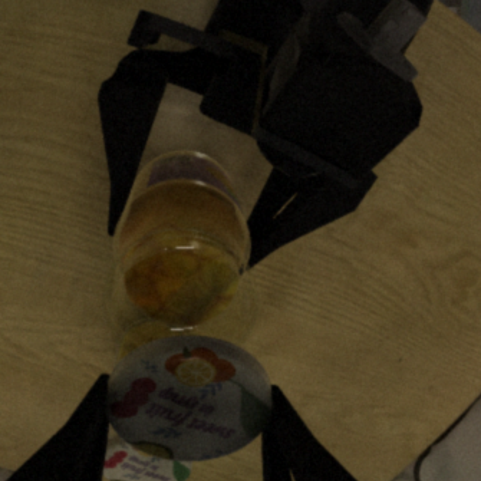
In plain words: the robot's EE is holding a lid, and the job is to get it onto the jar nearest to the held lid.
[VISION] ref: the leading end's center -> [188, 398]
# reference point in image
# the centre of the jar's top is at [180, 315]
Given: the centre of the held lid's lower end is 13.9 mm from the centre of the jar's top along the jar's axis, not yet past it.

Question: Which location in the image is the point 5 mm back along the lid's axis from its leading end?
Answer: [188, 409]
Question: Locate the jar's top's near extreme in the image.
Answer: [180, 243]
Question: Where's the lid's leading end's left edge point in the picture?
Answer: [107, 397]
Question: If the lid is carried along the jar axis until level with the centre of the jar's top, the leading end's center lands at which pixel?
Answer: [188, 372]
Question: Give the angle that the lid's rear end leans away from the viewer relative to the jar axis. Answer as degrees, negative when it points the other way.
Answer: 1
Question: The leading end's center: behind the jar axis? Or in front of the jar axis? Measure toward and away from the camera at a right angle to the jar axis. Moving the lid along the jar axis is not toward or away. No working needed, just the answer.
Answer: Behind
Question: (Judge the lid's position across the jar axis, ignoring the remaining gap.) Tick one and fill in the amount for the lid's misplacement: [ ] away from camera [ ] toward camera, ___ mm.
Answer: Away from camera, 26.9 mm
